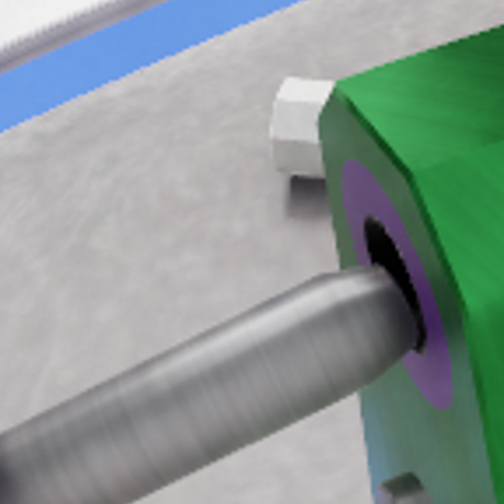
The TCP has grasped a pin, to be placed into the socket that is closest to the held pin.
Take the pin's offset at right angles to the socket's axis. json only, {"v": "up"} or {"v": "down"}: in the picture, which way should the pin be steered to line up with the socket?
{"v": "up"}
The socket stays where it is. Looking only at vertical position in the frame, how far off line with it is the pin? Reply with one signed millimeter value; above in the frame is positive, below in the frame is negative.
-1 mm
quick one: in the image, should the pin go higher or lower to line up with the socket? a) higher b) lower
a
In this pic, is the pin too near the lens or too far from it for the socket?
Too near
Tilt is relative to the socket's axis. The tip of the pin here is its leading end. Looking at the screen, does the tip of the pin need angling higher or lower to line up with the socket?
Lower
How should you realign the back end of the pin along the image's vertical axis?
Tilt it up
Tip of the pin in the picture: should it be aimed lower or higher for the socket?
lower
